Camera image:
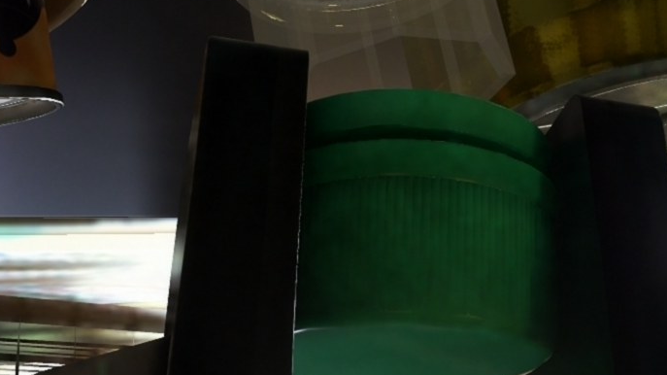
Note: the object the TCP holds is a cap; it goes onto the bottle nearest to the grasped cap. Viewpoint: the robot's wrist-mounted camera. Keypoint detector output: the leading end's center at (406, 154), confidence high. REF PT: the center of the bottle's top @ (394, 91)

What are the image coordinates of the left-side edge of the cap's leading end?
(263, 156)
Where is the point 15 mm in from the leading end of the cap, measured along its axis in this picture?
(402, 322)
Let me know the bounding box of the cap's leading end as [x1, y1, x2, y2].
[259, 86, 550, 206]
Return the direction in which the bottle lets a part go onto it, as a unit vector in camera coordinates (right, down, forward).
[-0.22, -0.89, 0.39]
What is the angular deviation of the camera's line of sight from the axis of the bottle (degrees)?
63 degrees
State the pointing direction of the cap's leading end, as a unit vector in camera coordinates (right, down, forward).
[-0.01, -0.91, 0.42]
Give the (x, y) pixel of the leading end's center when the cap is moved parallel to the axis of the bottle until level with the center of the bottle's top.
(399, 119)
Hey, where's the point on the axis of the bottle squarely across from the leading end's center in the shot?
(402, 128)
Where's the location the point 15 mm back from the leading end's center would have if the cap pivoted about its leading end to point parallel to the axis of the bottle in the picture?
(442, 319)
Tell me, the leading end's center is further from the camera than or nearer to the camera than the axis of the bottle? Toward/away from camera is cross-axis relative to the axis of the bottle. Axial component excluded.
Further
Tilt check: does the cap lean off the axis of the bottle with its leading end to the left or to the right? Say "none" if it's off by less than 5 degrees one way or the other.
Right
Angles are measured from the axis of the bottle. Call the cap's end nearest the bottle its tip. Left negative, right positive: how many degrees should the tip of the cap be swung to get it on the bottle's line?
-12°
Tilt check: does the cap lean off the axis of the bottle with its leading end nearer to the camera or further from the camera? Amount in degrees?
Further, 2 degrees
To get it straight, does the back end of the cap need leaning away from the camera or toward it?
Away from the camera
